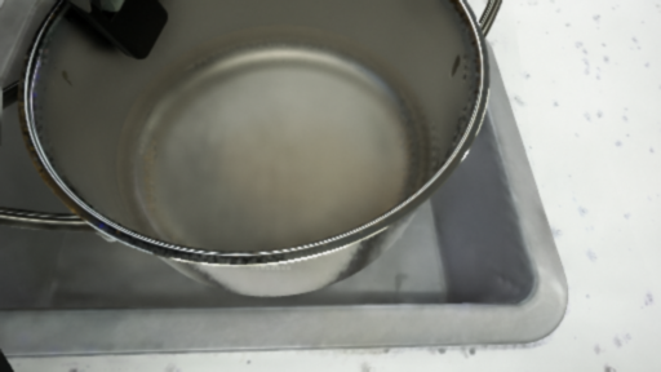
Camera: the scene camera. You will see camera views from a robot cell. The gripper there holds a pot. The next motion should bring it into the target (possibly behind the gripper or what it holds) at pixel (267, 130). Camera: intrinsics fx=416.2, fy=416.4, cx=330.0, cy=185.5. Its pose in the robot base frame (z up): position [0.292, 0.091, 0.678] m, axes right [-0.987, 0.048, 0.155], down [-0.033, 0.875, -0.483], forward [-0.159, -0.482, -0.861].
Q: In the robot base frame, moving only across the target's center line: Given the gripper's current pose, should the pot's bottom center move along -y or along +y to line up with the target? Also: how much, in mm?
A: -y, 19 mm

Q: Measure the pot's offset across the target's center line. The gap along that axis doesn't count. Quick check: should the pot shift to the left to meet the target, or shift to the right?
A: It should shift to the left.

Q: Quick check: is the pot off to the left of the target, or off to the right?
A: It's off to the right.

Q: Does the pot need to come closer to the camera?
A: No.

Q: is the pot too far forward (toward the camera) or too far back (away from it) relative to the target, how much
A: too far forward, 19 mm

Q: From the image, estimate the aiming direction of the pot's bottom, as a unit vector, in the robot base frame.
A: [-0.14, -0.03, -0.99]

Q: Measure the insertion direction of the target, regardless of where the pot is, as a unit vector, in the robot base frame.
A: [0.00, 0.00, -1.00]

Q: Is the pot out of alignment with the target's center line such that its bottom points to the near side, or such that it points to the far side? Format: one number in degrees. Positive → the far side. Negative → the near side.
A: 2

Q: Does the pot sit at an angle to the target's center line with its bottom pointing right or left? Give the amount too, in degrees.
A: right, 8°

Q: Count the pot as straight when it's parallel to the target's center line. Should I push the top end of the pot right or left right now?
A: Right

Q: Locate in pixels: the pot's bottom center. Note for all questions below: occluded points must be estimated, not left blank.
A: [280, 156]

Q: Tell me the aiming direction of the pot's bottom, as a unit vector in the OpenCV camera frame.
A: [-0.01, 0.46, 0.89]

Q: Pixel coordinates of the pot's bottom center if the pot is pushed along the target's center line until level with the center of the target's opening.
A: [279, 167]

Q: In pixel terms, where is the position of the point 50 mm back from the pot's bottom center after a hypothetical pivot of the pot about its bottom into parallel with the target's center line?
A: [288, 68]
